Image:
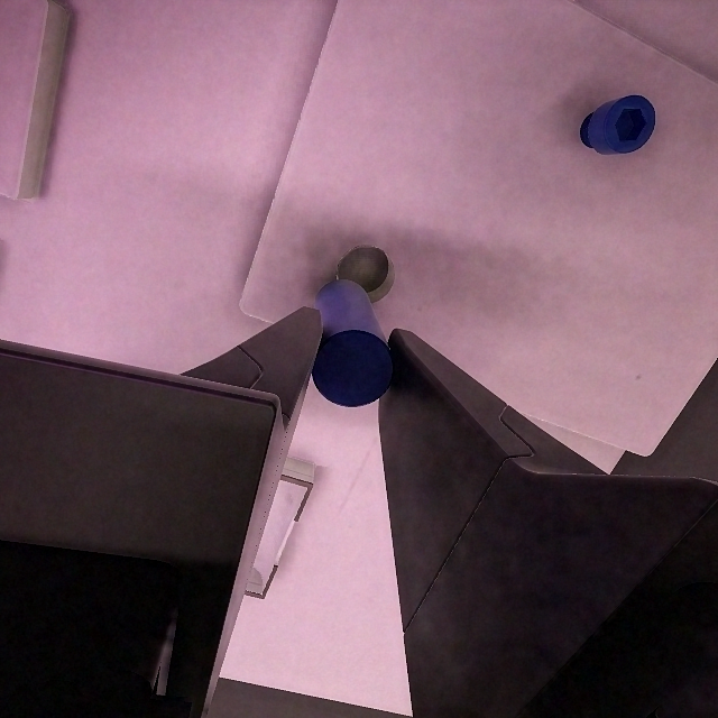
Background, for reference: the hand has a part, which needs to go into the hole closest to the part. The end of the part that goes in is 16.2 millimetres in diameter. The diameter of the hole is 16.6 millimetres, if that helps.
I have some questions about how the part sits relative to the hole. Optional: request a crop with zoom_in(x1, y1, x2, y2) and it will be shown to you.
zoom_in(260, 200, 480, 420)
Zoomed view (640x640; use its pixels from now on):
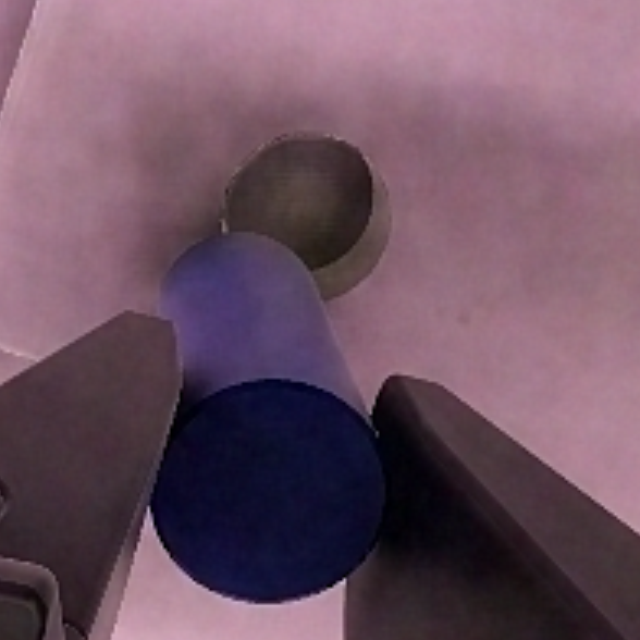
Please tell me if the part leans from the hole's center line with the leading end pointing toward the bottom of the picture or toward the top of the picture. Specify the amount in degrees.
0°
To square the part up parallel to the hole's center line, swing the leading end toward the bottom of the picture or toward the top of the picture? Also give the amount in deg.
0°
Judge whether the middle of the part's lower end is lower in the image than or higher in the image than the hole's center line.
Lower
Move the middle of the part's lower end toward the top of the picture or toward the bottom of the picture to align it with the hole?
Up
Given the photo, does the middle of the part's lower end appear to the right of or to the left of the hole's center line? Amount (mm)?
7.0 mm left
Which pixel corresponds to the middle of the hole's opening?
(307, 219)
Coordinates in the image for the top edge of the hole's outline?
(307, 133)
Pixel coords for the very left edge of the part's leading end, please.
(157, 312)
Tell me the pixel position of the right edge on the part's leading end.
(319, 309)
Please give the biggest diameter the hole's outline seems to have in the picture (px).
170
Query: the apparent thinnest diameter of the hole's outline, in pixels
165
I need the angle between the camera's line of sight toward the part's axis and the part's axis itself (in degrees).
14
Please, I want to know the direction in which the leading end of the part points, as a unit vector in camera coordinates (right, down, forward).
[-0.07, -0.35, 0.94]
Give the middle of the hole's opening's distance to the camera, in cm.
13.9 cm
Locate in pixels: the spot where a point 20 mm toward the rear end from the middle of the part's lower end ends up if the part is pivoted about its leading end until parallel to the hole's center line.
(247, 368)
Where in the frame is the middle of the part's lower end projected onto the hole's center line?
(309, 224)
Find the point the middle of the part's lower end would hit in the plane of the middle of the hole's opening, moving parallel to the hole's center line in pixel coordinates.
(238, 305)
